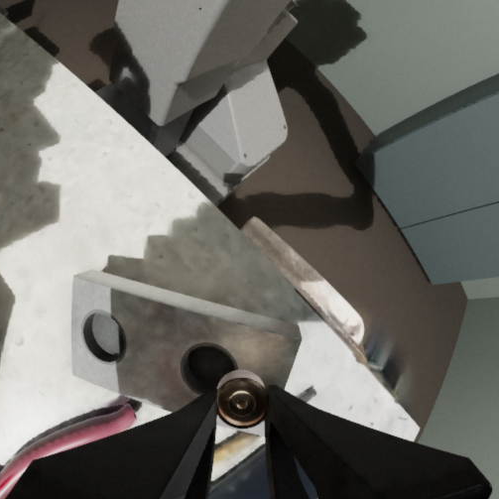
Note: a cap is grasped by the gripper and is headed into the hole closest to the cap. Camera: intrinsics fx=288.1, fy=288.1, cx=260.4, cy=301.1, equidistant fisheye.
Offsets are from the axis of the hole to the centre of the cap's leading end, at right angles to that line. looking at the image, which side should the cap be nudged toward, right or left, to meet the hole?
left
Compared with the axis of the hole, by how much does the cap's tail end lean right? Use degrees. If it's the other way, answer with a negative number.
2
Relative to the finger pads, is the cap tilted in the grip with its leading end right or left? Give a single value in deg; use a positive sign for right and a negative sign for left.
1
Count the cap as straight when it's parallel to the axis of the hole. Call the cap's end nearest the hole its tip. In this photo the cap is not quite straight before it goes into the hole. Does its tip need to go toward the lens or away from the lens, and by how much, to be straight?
Toward the lens, 12°
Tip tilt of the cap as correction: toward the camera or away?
As correction, the tip should be tilted 12° toward the camera.
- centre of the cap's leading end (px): [241, 393]
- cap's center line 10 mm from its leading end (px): [241, 404]
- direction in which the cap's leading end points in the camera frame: [-0.06, -0.08, 1.00]
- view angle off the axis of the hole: 32°
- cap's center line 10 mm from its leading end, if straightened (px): [238, 409]
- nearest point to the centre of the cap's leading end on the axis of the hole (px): [201, 390]
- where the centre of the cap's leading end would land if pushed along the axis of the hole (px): [244, 374]
